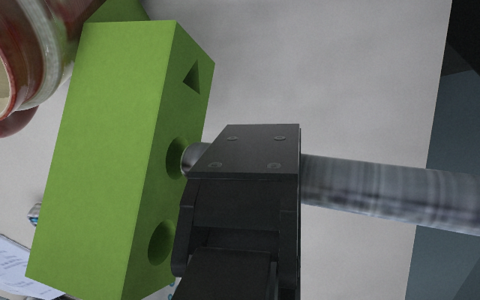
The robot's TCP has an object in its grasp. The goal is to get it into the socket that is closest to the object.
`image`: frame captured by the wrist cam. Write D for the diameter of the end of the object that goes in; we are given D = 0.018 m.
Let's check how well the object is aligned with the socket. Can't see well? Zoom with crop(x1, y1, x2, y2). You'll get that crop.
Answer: crop(80, 30, 340, 290)
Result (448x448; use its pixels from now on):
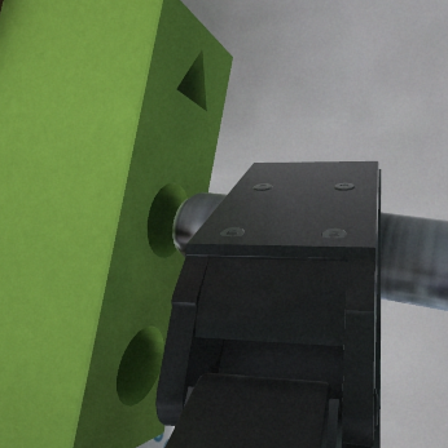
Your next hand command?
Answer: Move the object 0.6 mm up in the image and 3.1 mm away from the camera. Then guide it straight in.
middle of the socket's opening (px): [169, 220]
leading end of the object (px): [187, 225]
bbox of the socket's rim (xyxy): [147, 182, 189, 258]
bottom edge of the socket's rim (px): [163, 258]
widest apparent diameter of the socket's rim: 76 px
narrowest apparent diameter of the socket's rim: 41 px
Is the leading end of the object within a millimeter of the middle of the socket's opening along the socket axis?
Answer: no
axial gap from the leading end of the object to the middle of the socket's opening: 7.1 mm
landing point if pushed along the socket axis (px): [162, 221]
